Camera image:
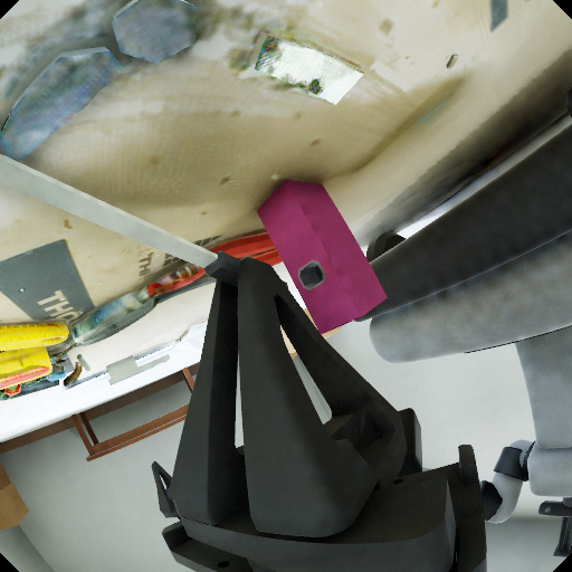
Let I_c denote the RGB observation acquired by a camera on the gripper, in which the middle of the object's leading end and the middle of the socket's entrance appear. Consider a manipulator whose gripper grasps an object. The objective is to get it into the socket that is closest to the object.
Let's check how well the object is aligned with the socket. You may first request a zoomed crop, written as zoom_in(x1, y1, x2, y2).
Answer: zoom_in(210, 220, 330, 340)
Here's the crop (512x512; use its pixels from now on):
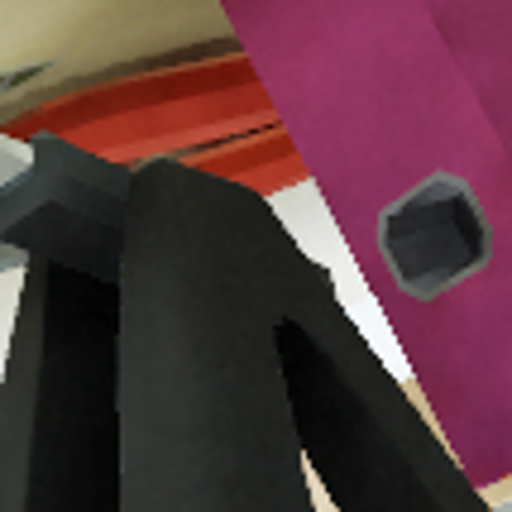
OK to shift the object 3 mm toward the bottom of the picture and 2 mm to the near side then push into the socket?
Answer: No. That move goes the wrong way. Tilt the object's tail end 25.5 deg toward the bottom of the picture and 13.5 deg to the far side, pivoting on its leading end. Shift the object 3 mm toward the top of the picture and 2 mm to the near side. Then push it straight in.
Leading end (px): [305, 307]
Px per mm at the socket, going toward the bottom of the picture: 9.2
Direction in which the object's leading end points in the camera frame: [0.57, 0.26, 0.78]
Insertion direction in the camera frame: [0.65, -0.22, 0.73]
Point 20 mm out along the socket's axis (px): [310, 277]
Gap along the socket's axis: 20 mm
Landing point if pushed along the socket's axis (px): [428, 263]
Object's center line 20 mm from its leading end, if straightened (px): [147, 363]
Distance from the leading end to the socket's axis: 3 mm
